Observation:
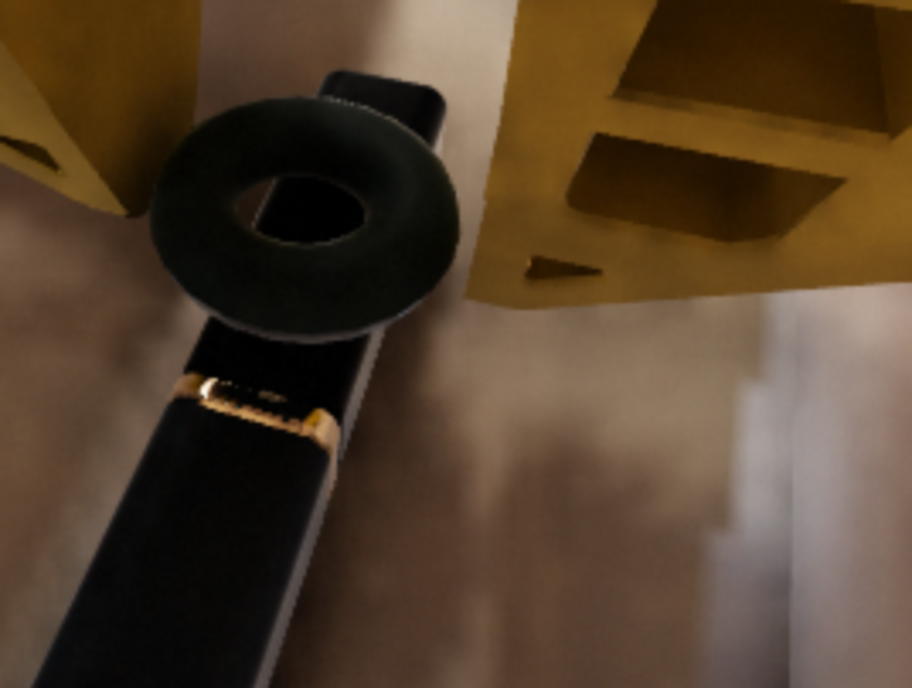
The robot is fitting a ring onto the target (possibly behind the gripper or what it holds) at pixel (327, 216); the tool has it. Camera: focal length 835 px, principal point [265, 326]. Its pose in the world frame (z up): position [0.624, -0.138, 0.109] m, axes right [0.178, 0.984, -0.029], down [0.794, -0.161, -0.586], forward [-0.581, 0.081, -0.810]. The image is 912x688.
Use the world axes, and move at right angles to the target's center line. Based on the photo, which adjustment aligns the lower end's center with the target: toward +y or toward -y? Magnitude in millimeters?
+y, 4 mm

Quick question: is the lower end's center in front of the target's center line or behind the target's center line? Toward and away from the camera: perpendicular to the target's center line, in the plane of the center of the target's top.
in front

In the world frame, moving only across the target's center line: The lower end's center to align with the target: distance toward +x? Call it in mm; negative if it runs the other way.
-6

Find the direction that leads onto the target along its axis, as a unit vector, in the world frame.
[0.00, 0.00, -1.00]

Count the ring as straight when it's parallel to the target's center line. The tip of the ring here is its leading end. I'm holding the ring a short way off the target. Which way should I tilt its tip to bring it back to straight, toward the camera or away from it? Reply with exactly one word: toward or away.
away

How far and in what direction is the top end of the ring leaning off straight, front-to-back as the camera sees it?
5° away from the camera

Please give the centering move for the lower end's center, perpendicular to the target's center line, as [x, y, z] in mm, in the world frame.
[-5.8, 3.8, 0.0]

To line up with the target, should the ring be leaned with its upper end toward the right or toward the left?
Its upper end should be leaned toward the left.
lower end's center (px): [301, 236]
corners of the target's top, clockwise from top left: [329, 61], [447, 84], [325, 436], [169, 390]
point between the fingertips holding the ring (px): [310, 223]
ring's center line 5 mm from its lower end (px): [304, 191]
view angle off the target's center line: 43°
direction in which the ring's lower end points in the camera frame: [-0.01, 0.65, 0.76]
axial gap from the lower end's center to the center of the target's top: 4 mm
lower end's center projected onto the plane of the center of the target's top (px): [301, 267]
